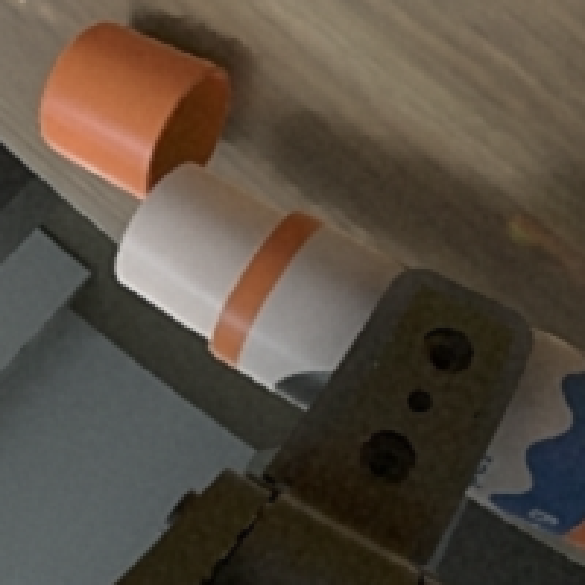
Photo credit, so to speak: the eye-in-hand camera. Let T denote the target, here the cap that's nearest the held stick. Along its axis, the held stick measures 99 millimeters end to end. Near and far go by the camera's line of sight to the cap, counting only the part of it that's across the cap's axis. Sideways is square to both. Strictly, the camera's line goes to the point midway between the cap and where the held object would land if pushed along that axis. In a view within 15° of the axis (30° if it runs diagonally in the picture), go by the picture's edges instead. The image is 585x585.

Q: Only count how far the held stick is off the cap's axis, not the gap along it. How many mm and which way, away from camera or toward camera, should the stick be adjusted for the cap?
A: 3.1 mm away from the camera.
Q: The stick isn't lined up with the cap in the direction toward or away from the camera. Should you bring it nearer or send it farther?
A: Farther
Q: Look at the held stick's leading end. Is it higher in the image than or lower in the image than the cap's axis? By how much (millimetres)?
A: Lower, 16.1 mm
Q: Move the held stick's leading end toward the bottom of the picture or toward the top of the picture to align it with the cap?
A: Up
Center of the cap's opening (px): (191, 138)
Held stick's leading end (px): (160, 224)
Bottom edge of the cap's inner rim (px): (159, 201)
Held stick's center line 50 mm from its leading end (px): (418, 370)
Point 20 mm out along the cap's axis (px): (289, 184)
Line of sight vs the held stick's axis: 69°
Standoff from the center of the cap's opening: 3.4 mm
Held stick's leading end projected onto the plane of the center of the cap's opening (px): (144, 215)
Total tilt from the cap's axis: 3°
